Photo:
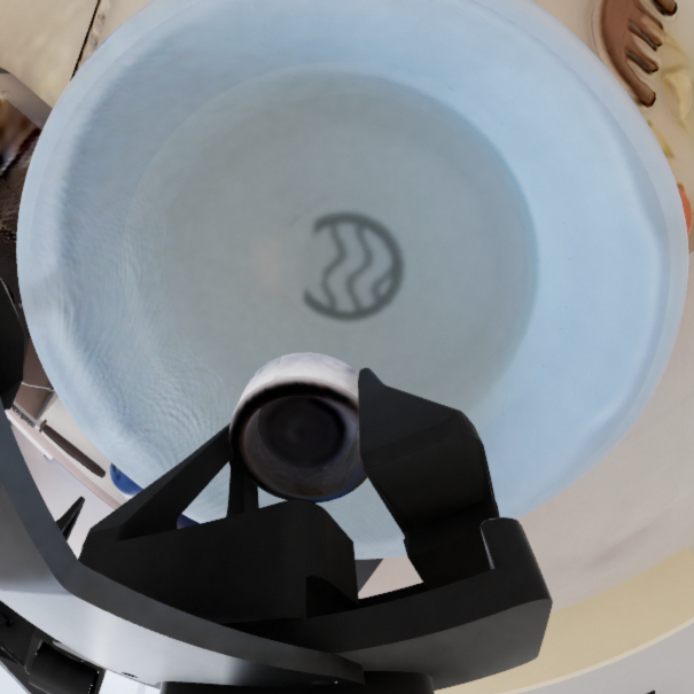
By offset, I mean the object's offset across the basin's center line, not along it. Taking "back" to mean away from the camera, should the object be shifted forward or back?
forward
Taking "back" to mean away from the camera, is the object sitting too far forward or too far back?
too far back
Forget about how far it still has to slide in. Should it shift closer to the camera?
Yes
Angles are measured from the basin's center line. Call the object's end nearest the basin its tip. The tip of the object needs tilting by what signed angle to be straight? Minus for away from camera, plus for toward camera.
+11.6°
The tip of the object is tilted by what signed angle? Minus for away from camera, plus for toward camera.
-11.6°
